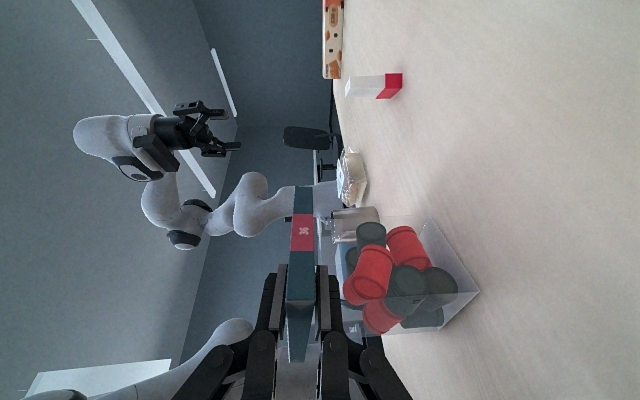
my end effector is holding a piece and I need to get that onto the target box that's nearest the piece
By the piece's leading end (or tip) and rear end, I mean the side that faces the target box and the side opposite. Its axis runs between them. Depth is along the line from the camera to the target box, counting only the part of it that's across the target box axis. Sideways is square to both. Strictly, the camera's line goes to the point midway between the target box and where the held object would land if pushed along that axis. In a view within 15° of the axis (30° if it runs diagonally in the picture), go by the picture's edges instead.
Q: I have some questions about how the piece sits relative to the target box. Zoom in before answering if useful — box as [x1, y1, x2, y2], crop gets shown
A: [200, 100, 500, 400]
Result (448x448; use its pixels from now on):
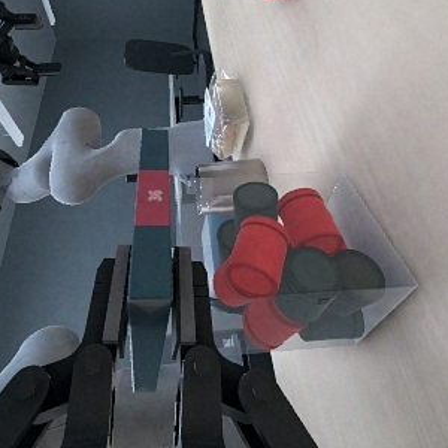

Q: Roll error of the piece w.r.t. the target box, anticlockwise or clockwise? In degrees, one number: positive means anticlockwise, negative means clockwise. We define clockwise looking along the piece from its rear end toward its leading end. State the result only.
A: -2

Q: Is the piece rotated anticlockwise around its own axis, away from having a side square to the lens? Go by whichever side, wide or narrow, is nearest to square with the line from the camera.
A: yes

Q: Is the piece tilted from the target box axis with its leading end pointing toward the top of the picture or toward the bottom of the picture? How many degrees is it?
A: down, 4°

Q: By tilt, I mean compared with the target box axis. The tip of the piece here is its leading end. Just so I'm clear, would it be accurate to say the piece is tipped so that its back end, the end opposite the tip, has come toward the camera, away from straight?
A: Yes
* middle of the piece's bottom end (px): x=161, y=269
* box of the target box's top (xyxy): [175, 177, 185, 360]
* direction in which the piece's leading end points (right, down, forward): [0.99, 0.04, 0.09]
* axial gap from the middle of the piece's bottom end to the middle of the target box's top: 11 mm
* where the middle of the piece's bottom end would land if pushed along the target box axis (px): x=179, y=268
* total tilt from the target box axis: 5°
